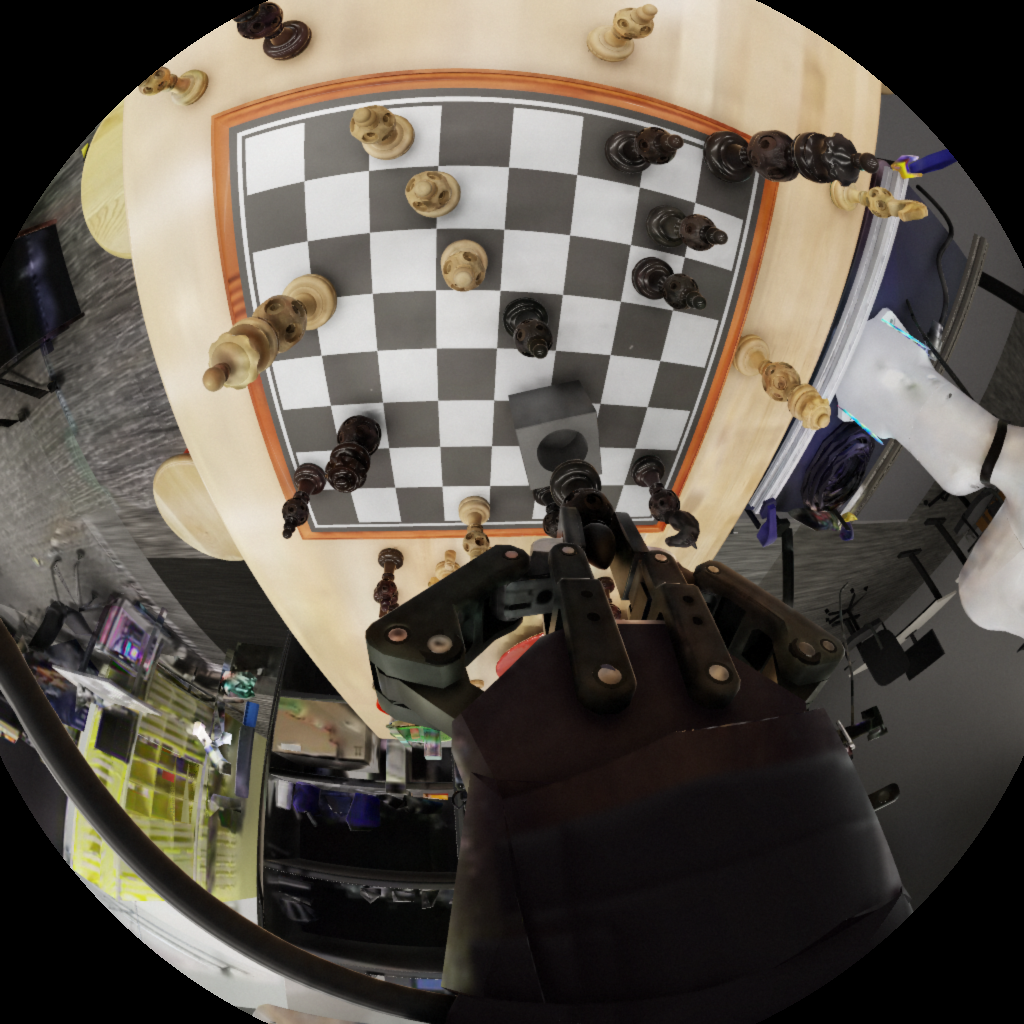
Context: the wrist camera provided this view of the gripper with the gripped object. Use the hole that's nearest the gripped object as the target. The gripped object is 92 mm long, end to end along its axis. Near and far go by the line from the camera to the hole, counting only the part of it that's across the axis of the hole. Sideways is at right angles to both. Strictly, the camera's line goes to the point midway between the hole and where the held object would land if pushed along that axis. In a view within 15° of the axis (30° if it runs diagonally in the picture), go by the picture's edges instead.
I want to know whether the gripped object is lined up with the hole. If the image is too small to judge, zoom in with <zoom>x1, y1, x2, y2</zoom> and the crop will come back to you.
<zoom>420, 400, 730, 710</zoom>
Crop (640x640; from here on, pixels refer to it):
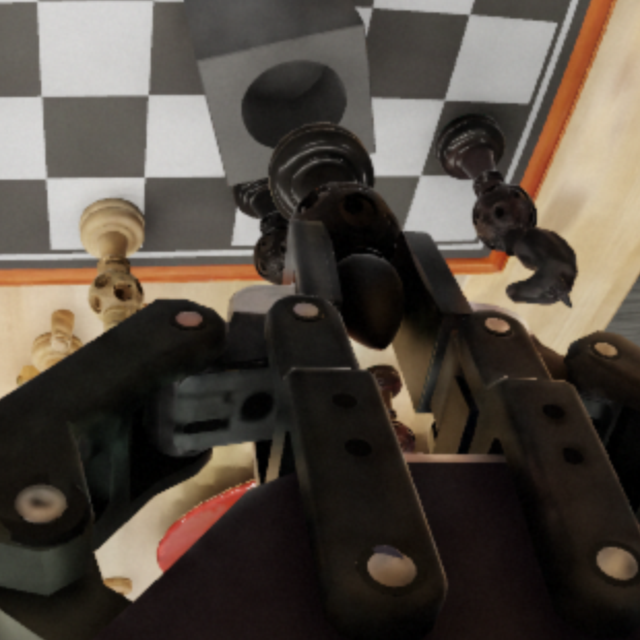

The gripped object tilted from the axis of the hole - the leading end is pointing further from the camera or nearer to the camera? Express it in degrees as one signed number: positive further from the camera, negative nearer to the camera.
20.3

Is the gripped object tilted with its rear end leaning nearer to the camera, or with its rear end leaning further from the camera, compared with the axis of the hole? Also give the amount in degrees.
nearer, 20.3°

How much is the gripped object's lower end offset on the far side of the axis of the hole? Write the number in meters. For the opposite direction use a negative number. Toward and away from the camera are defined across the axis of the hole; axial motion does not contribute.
-0.0004
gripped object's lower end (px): (317, 170)
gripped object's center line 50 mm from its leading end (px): (344, 249)
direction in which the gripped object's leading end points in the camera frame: [0.02, -0.42, 0.91]
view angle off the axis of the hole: 37.5°
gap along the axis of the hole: 0.0316 m
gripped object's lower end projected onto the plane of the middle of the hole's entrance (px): (295, 105)
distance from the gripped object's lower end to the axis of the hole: 0.0005 m
